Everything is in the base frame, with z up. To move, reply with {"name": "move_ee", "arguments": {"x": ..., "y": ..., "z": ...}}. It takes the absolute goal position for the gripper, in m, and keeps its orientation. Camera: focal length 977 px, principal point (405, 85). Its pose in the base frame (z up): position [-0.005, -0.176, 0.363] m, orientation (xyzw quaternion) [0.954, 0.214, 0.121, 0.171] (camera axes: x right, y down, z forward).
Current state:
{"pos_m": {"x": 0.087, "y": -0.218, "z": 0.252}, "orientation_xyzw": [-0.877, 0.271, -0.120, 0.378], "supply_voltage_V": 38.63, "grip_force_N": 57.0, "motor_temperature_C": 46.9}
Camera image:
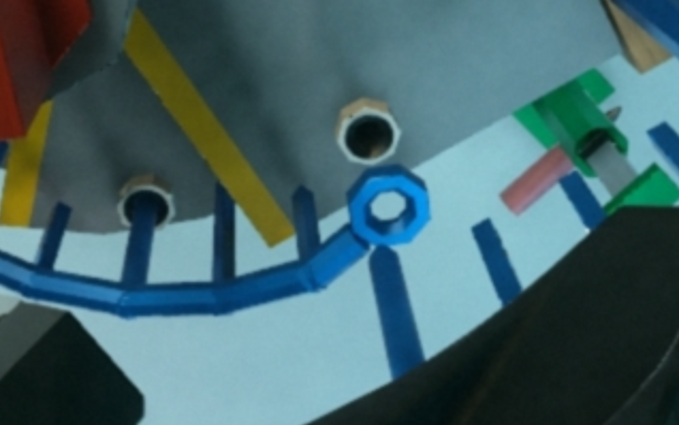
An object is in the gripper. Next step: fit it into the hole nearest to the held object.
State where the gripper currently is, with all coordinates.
{"x": 0.087, "y": -0.218, "z": 0.252}
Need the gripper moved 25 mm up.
{"name": "move_ee", "arguments": {"x": 0.087, "y": -0.218, "z": 0.277}}
